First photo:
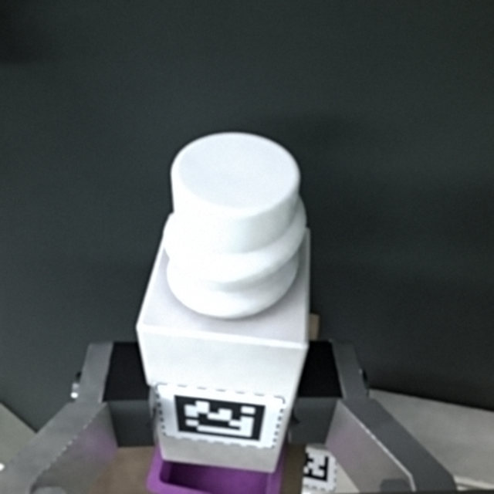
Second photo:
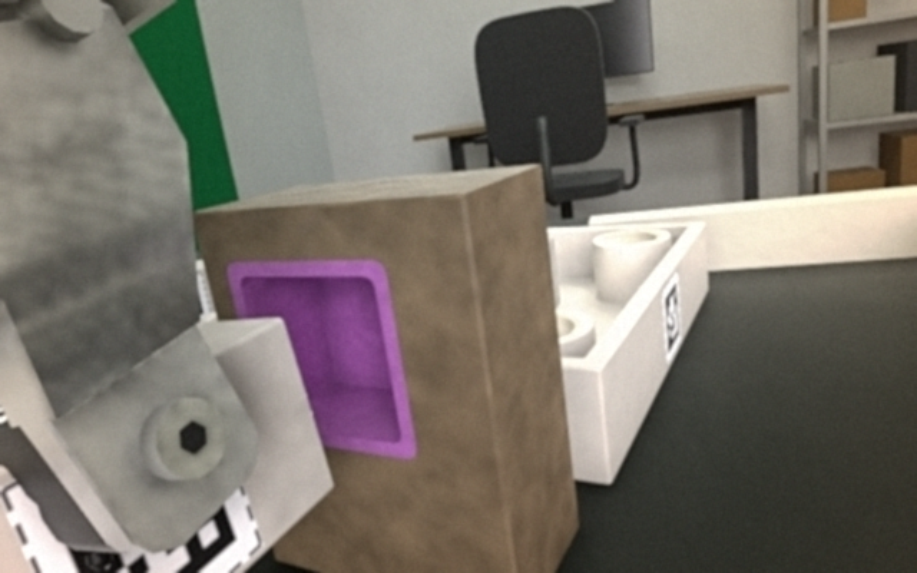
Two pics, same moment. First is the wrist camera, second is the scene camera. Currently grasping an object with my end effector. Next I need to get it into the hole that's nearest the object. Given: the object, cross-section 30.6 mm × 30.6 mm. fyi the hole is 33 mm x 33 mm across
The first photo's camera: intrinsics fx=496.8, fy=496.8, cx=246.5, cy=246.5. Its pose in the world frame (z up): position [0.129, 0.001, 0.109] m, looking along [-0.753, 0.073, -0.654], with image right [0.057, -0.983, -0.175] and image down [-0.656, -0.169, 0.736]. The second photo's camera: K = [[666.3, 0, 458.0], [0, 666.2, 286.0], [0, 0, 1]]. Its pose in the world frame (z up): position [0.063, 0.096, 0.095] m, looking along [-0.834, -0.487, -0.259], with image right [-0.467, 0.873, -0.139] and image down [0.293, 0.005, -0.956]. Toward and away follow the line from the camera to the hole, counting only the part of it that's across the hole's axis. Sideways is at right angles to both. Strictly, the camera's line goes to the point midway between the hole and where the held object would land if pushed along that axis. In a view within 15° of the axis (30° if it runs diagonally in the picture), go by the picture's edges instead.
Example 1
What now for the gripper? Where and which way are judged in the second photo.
Twist the object 5° clockwise, as seen from its tail end. Then guide it straight in.

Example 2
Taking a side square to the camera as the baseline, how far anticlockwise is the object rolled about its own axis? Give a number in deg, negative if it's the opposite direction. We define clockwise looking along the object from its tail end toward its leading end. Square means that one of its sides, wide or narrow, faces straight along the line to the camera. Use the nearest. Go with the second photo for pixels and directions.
-23

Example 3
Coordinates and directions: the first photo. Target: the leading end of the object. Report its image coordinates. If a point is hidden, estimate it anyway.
x=225, y=412

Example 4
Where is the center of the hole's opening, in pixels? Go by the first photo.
x=223, y=438

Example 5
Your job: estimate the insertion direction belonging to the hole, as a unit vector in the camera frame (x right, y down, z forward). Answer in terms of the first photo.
[-0.06, 0.66, 0.75]

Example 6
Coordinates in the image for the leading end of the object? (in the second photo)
x=245, y=402

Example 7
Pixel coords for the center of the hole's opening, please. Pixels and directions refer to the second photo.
x=318, y=358

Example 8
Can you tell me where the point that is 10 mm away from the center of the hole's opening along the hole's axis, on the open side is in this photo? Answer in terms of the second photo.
x=282, y=379

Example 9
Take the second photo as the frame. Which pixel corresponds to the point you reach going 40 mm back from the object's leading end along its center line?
x=4, y=559

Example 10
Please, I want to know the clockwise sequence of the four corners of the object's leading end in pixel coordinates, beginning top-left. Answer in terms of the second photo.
x=159, y=324, x=285, y=315, x=337, y=486, x=212, y=474

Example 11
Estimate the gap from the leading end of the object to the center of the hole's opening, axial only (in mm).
19.2 mm

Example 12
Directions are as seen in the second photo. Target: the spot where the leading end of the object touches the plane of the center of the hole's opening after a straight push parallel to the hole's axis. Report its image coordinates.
x=318, y=359

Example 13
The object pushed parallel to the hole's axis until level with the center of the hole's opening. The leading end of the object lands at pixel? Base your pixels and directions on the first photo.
x=223, y=437

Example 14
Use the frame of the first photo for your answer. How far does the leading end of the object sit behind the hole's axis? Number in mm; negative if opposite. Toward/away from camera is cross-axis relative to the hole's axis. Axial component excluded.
0.2
